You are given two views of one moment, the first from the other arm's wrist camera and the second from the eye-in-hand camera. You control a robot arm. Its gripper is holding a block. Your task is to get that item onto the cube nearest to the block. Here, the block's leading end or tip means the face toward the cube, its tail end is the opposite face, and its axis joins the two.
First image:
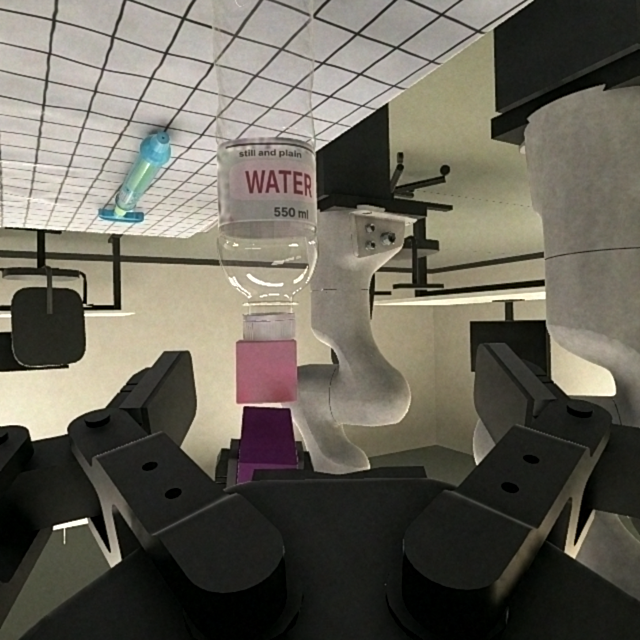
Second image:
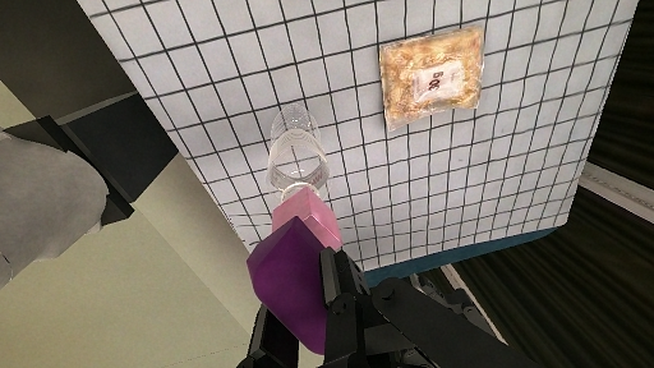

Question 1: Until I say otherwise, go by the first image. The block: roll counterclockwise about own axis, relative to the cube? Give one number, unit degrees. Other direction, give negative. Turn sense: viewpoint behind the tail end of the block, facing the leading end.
-1
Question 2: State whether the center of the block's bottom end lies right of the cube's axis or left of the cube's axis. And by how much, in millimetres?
0 mm
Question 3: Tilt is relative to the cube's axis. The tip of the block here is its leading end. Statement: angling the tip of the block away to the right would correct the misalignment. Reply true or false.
false
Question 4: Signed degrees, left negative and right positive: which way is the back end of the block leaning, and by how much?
-6°
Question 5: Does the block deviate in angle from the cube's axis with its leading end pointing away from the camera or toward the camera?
Toward
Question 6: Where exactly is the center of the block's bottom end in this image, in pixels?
(267, 431)
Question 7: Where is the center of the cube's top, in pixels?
(266, 398)
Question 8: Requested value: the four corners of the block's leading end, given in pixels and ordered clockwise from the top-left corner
(242, 405), (291, 407), (298, 464), (238, 462)
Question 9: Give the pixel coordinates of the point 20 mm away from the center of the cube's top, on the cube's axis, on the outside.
(267, 433)
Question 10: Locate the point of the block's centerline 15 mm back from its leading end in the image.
(265, 454)
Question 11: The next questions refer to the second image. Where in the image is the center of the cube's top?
(308, 244)
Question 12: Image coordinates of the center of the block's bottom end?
(310, 269)
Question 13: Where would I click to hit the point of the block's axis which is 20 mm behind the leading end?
(308, 291)
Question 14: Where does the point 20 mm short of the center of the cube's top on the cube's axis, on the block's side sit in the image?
(310, 269)
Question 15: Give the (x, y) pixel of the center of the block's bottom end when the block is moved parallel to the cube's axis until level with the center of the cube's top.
(308, 244)
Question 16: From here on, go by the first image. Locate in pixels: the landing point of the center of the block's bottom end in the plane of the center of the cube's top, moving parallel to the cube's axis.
(267, 399)
